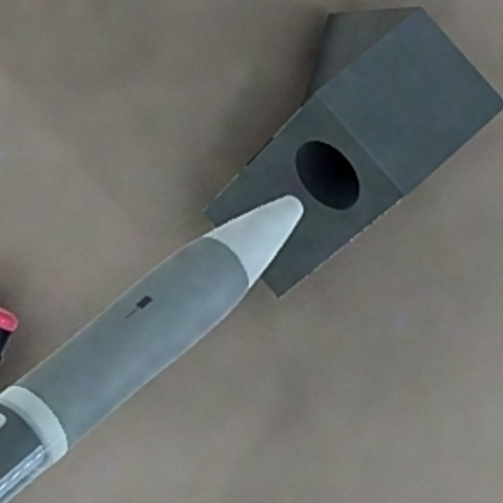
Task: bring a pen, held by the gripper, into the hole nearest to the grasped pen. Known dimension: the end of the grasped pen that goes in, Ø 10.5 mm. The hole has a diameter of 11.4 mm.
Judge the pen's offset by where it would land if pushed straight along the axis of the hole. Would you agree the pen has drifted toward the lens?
Yes
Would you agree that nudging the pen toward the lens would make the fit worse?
Yes
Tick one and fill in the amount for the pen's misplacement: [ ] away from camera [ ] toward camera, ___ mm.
Toward camera, 3.0 mm
